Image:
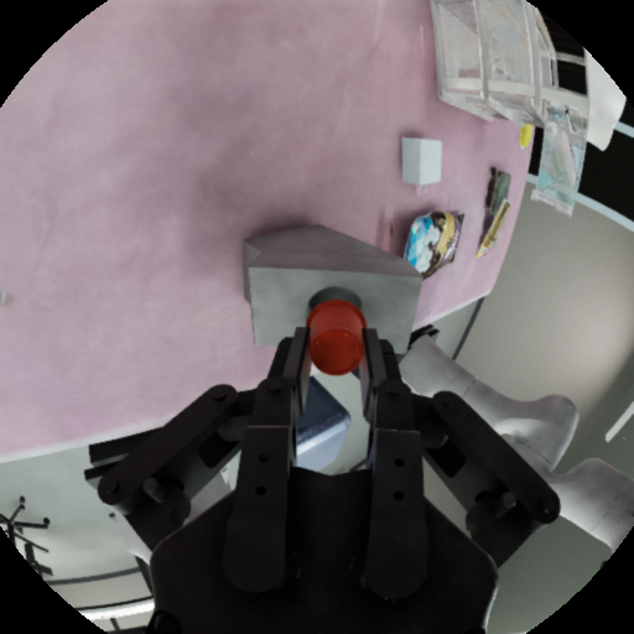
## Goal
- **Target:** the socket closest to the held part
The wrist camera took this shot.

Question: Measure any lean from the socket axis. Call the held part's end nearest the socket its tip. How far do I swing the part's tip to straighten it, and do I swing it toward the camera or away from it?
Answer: 10.0°, toward the camera
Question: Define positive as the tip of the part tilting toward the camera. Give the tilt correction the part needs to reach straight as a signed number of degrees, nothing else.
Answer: 10.0
